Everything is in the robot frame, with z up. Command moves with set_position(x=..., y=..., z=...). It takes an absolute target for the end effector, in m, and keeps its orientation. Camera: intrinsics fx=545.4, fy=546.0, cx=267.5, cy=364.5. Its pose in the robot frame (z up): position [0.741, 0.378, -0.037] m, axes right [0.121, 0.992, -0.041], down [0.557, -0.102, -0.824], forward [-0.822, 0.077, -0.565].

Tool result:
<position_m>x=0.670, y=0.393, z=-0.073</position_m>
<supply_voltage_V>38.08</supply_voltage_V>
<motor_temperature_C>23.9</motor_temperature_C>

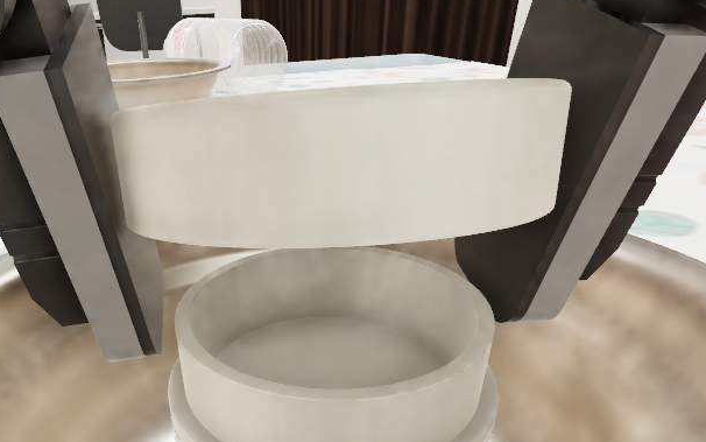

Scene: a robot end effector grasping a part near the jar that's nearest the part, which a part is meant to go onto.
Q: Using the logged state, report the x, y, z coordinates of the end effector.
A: x=0.670, y=0.393, z=-0.073
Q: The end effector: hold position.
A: set_position(x=0.670, y=0.393, z=-0.073)
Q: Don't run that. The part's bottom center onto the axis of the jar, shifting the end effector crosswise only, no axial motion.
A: set_position(x=0.672, y=0.393, z=-0.073)
